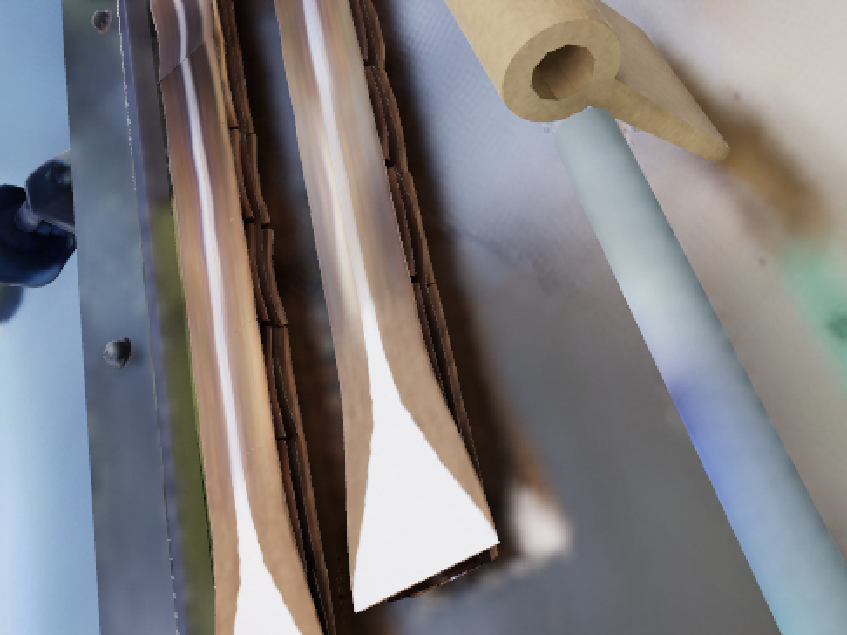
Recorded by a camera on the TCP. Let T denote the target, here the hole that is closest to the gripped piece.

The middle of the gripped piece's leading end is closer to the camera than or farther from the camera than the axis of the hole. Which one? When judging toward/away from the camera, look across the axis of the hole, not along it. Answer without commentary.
Farther
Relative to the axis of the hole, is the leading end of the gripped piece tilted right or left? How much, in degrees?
Right, 5 degrees
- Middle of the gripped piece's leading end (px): (585, 132)
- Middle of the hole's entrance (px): (563, 73)
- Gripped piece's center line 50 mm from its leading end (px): (689, 345)
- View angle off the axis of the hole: 48 degrees
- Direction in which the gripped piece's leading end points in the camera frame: [-0.39, -0.78, 0.49]
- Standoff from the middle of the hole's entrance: 9.0 mm
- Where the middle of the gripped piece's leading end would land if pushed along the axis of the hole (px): (565, 102)
